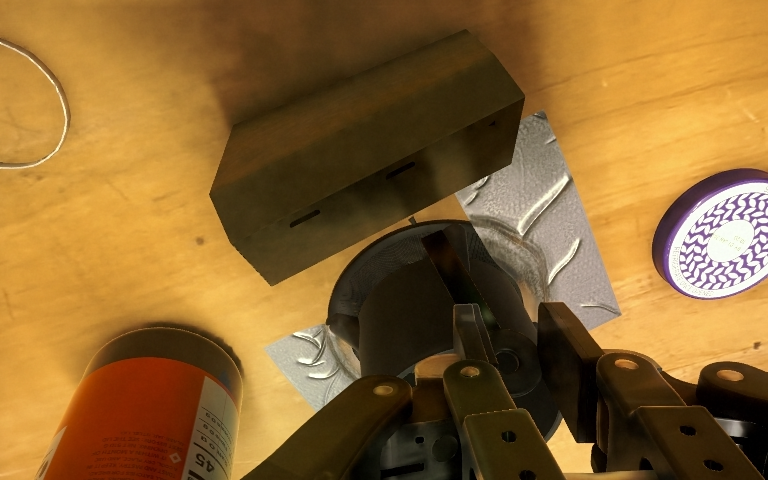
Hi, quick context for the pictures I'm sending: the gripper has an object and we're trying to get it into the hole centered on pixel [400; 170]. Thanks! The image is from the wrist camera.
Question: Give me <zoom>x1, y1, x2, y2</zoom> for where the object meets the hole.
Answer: <zoom>280, 130, 510, 360</zoom>
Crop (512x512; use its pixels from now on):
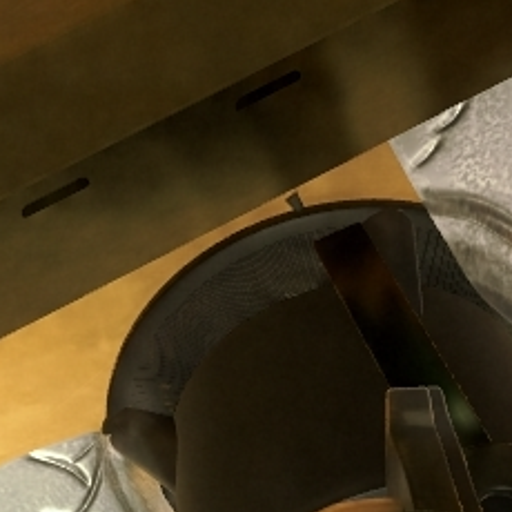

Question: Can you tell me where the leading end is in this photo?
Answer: [335, 231]

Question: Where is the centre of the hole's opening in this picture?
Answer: [267, 89]

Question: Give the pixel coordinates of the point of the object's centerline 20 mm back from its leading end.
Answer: [402, 343]

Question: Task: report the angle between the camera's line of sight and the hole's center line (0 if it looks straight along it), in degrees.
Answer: 63

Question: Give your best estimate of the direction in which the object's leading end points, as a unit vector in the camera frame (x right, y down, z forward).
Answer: [-0.43, -0.79, 0.44]

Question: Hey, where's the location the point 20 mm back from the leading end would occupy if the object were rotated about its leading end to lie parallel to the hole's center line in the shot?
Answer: [404, 346]

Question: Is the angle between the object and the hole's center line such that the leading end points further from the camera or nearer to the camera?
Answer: further

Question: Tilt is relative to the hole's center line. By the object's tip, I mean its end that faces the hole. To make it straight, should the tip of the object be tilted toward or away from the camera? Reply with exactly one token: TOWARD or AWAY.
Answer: TOWARD

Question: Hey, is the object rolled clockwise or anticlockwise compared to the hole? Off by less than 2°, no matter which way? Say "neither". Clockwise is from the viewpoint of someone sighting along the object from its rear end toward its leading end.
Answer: clockwise

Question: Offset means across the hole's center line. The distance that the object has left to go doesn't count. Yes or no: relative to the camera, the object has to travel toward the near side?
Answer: Yes

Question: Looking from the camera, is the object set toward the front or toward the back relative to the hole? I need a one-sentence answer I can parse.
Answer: It is set toward the back.
